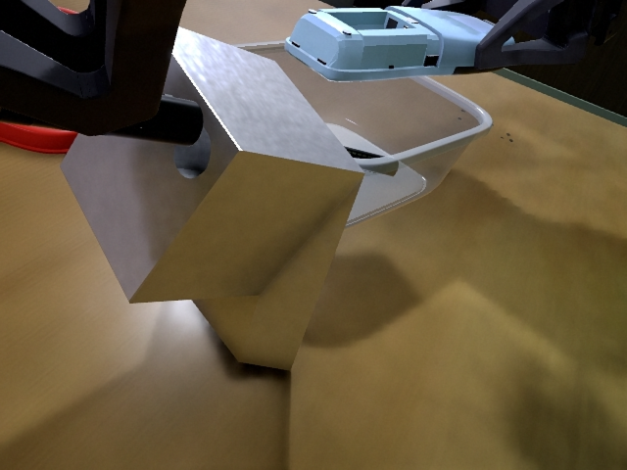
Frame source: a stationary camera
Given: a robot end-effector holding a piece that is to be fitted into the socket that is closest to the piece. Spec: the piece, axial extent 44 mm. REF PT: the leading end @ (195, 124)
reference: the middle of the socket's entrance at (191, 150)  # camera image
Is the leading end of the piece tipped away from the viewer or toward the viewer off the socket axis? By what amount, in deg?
toward, 6°

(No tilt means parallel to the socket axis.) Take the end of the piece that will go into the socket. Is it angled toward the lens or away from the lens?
Toward the lens

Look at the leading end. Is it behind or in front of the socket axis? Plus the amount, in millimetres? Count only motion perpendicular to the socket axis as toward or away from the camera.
in front, 4.9 mm

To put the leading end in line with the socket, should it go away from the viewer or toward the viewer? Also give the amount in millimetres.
away, 4.9 mm

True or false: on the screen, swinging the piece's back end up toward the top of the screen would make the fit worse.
False

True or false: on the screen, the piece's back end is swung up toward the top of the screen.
False

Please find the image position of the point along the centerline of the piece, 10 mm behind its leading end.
(157, 118)

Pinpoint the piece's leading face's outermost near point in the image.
(208, 126)

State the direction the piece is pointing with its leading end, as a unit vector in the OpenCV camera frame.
[0.71, 0.01, 0.71]

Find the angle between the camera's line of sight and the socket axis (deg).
49°

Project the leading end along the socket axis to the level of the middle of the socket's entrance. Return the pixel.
(210, 127)

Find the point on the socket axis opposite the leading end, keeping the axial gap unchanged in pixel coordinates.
(177, 148)

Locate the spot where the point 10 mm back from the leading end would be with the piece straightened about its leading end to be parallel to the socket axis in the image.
(160, 117)
